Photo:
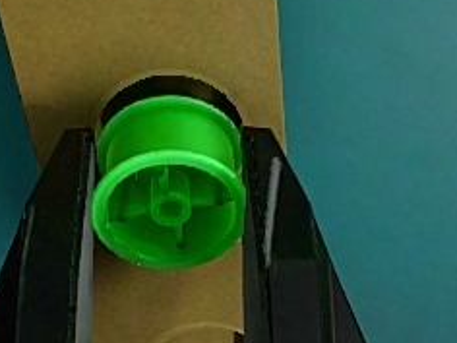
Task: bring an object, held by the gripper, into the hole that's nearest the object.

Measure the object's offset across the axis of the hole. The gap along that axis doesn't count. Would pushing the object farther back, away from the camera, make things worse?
Yes
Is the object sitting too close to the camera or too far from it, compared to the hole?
Too far
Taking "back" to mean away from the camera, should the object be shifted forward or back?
forward
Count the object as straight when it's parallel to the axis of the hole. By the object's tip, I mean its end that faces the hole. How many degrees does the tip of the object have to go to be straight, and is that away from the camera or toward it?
5.5°, away from the camera
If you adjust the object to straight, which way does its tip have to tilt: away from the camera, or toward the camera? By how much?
Away from the camera, 5.5 degrees
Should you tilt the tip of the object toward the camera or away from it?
away
